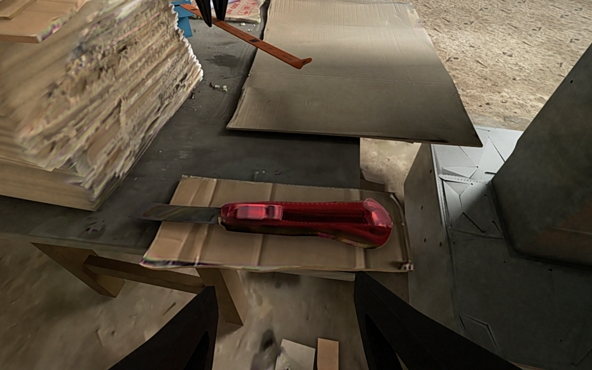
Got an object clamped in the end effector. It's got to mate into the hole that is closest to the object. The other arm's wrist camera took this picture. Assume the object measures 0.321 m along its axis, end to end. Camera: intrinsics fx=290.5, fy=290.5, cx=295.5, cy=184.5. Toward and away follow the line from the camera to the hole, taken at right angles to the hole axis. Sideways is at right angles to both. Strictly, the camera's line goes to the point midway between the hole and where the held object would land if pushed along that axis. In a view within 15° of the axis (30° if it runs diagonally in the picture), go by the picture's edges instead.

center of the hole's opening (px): (178, 5)
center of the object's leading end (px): (183, 4)
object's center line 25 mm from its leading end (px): (188, 6)
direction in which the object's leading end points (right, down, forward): [-0.55, -0.55, 0.63]
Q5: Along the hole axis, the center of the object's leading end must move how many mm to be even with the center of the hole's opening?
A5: Unclear at this size: about 3 to 59 mm. A closer look would help.
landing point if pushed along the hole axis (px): (179, 4)
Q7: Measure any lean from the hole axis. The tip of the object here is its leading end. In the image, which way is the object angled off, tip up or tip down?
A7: Tip up
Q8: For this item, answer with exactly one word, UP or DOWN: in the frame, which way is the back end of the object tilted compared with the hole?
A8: DOWN
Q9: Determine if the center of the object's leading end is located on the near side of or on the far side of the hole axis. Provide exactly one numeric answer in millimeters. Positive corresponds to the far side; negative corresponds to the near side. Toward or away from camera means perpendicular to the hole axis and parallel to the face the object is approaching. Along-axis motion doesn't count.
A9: 2.4
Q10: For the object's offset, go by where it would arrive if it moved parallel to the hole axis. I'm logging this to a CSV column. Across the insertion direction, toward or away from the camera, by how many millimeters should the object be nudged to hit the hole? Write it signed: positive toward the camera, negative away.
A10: 2.4
